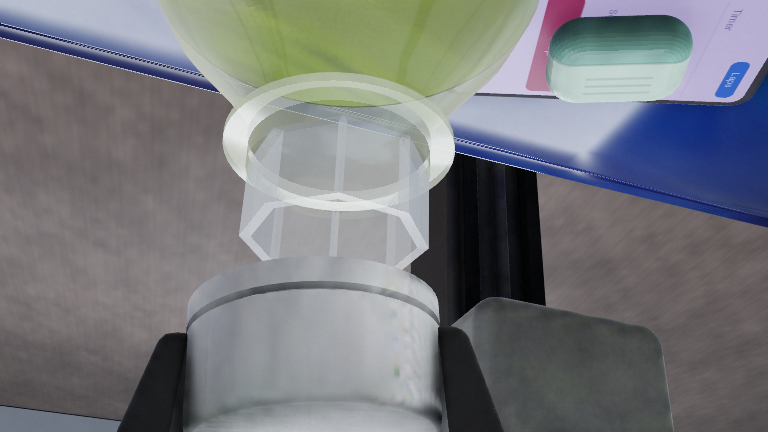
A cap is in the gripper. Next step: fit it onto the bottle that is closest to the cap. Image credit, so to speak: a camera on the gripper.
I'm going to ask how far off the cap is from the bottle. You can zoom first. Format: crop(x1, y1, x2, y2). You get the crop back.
crop(40, 2, 470, 432)
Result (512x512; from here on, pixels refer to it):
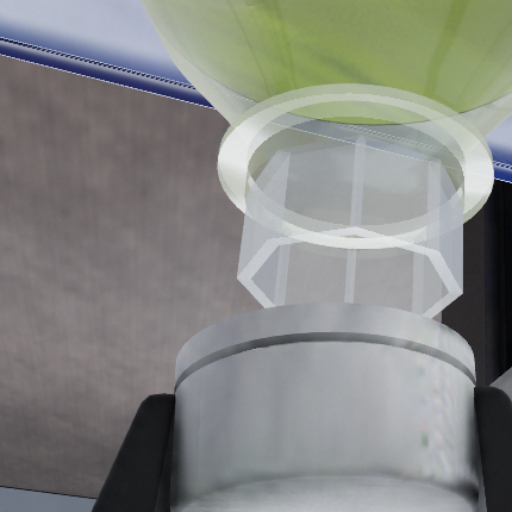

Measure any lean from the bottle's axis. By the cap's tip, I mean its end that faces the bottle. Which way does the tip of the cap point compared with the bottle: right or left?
Left

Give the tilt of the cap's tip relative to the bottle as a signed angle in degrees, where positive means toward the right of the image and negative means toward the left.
-4°

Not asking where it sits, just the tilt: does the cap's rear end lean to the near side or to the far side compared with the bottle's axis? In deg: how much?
0°

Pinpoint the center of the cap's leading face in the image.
(326, 369)

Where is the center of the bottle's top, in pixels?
(349, 285)

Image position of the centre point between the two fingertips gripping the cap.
(328, 409)

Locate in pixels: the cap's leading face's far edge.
(324, 422)

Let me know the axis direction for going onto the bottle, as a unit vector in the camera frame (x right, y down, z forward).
[0.03, -0.86, 0.50]

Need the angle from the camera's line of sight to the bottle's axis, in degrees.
62°

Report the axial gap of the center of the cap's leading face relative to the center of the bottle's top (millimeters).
10 mm

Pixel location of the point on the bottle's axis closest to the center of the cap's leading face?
(343, 370)

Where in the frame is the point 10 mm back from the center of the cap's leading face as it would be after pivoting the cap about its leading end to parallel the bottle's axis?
(319, 461)

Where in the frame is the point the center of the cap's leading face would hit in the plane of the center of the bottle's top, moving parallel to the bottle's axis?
(333, 284)
